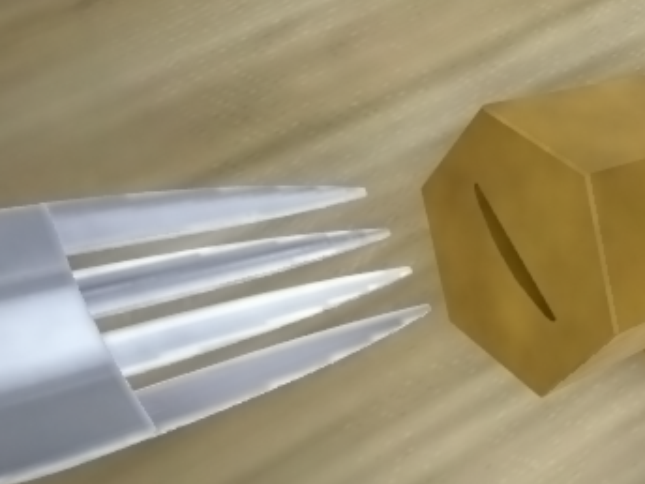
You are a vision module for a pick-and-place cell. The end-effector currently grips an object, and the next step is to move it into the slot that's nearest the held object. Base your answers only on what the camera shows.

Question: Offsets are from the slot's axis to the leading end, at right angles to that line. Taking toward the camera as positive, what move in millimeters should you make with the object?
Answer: -6 mm
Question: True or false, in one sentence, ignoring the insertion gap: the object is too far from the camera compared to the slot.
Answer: False, it is not too far from the camera.
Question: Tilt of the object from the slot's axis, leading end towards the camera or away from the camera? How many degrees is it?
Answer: away, 3°
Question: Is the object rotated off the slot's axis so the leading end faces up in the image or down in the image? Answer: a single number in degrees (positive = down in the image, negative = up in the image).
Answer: 2
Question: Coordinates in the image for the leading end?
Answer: (400, 249)
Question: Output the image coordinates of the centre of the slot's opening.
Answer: (510, 255)
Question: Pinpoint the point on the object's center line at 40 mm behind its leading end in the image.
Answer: (47, 338)
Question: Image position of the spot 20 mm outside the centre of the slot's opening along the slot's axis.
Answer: (390, 295)
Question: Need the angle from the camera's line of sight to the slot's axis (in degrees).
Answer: 53°
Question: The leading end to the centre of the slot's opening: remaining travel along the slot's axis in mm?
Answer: 20 mm
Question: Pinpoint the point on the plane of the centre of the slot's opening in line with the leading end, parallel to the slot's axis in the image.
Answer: (524, 212)
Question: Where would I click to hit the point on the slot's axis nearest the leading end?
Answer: (388, 295)
